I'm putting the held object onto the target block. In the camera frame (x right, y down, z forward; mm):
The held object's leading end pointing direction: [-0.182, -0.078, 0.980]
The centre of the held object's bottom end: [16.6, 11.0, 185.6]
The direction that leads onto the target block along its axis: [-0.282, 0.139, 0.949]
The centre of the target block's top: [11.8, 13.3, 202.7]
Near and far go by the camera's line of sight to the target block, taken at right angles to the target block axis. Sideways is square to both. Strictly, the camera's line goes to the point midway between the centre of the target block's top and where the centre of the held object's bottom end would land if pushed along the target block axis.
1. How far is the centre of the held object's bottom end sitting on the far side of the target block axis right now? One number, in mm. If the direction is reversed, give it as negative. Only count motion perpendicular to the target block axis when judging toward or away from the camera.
-0.3

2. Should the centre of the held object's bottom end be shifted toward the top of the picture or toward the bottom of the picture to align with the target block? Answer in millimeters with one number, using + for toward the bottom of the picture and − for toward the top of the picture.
-0.2

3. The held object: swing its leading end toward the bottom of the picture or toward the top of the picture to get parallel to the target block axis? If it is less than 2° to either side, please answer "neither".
down

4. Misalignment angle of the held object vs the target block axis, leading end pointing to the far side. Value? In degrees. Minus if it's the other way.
8
